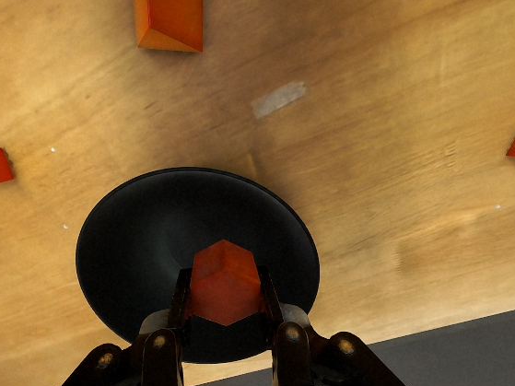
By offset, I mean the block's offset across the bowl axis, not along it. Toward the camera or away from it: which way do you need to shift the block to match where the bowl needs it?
Away
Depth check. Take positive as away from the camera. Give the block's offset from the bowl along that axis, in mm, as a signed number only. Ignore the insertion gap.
-28.0
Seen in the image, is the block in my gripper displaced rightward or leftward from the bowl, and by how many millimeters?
Rightward, 14.9 mm
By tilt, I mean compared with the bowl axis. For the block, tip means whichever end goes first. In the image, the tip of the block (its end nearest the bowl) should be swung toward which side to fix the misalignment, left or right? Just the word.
right
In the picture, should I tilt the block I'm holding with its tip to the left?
No
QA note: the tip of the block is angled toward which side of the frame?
Left
